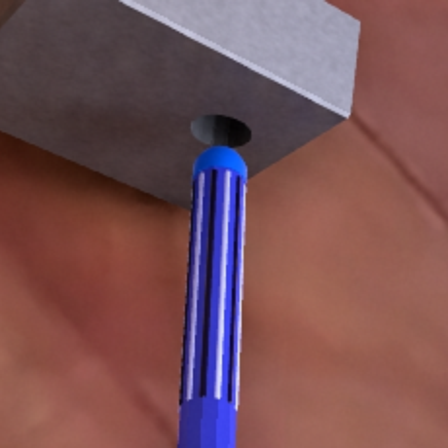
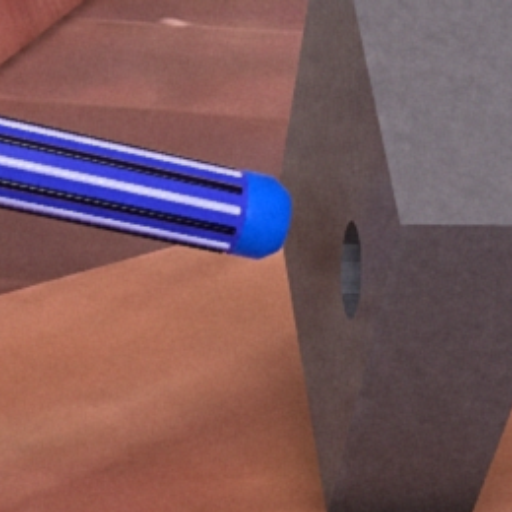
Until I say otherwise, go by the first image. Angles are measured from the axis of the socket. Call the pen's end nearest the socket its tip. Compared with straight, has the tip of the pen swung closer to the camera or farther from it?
farther
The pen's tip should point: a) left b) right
b
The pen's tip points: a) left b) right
a
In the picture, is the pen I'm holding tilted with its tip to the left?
Yes
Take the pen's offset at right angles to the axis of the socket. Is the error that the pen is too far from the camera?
No
